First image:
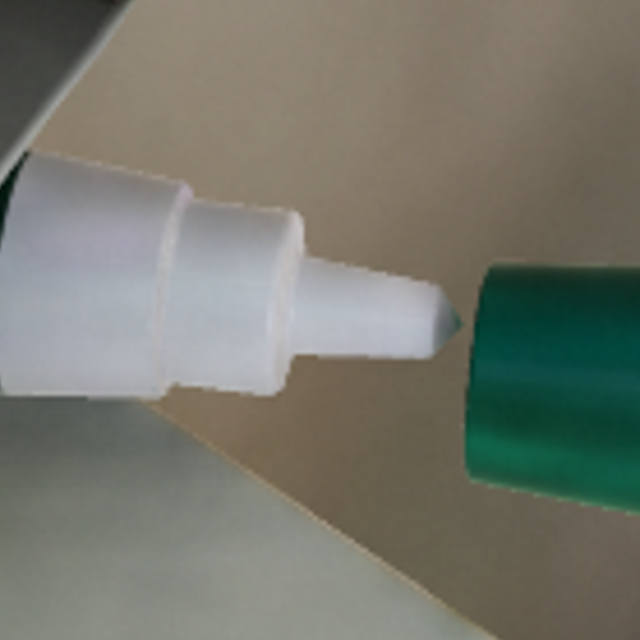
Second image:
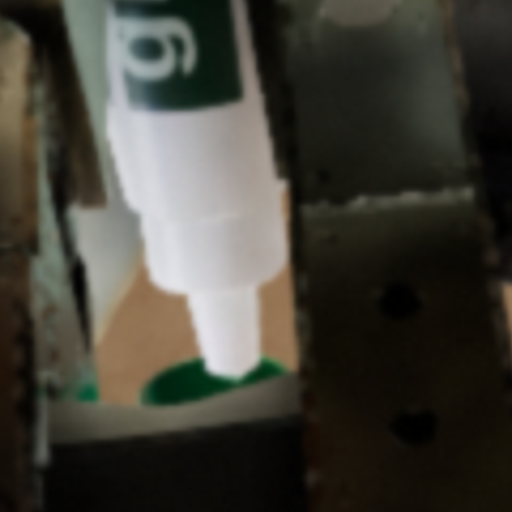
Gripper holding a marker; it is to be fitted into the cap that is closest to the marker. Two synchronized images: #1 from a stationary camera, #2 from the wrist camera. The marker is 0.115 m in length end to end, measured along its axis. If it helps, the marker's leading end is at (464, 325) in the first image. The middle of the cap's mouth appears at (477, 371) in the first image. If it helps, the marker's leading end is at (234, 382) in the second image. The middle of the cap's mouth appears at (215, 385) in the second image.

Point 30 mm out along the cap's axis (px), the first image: (51, 325)
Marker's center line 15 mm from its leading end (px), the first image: (248, 298)
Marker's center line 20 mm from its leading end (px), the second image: (208, 190)
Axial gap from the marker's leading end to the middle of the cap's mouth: 1.2 mm
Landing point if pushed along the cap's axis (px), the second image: (236, 393)
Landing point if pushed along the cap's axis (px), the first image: (481, 326)
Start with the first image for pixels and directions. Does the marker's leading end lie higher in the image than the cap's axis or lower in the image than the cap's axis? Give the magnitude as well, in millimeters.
3.0 mm higher
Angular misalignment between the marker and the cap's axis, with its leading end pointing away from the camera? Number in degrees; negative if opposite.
+1
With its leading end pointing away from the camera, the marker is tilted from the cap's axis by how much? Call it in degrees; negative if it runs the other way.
+1
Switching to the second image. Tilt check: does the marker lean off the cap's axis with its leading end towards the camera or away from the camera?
Away
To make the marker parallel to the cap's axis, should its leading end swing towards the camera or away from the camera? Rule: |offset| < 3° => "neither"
neither
